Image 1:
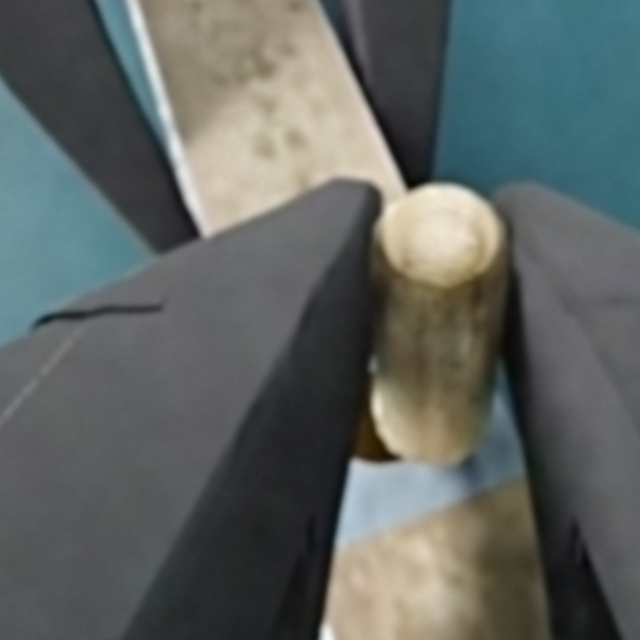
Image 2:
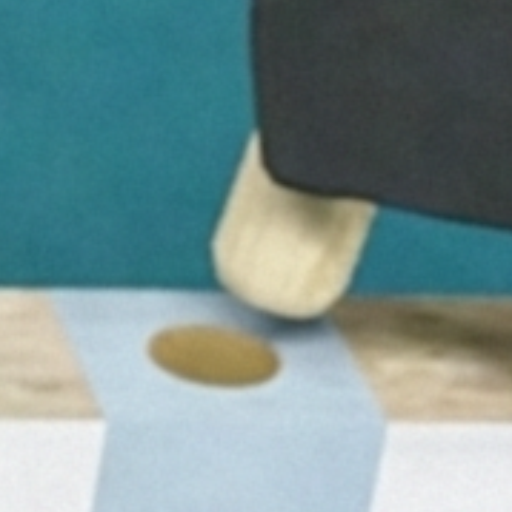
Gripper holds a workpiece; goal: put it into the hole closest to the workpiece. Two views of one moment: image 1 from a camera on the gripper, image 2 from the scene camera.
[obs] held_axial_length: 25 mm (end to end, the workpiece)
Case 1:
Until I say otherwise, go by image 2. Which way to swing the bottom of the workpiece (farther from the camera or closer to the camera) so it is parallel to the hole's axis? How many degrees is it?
farther, 6°
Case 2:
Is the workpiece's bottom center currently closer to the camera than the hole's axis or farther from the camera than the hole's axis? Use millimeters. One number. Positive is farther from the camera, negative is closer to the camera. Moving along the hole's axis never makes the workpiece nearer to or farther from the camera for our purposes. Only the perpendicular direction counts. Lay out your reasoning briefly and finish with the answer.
Image 2: bottom at x=270, y=290, hole at x=213, y=356
Image 1: bottom at x=434, y=419, hole at x=384, y=415
Let g be the gap along the axis, d the offset away from image 2's camera, and s the offset to the right in image 2
s ≈ 2.7 mm
In image 2 it looks 4.3 mm out along the axis: 0.89 g + 0.45 d = 4.3
In image 1 it looks 3.3 mm across the axis (right is positive): 0.99 d - 0.17 s = 3.3
Solving: g = 2.9 mm, d = 3.8 mm
=> 3.8
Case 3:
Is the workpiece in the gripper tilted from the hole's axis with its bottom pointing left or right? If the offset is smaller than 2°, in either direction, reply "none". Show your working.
Bottom at x=270, y=290
10 mm back along its center line: x=326, y=139
If it were straight, that would be at x=292, y=137
The difference has a component of 33.7 px right
At about 17.29 px/mm, that's 33.7 / 17.29 = 1.9 mm
Its top leans asin(1.9 / 10) = 11° that way, so its bottom points left
=> left
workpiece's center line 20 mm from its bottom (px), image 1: x=439, y=276
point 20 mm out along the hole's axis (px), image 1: x=348, y=227
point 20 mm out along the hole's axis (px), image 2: x=258, y=48
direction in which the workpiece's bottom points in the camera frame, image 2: [-0.33, 0.87, 0.36]
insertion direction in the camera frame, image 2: [-0.13, 0.87, 0.47]
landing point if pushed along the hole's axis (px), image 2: x=263, y=334
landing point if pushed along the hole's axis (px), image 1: x=438, y=443
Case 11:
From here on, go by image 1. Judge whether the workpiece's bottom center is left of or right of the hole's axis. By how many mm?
right, 3.4 mm
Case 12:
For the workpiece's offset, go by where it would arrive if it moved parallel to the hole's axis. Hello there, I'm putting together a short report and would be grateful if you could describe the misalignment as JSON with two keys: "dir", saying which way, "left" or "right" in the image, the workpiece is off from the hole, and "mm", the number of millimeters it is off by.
{"dir": "right", "mm": 3.4}
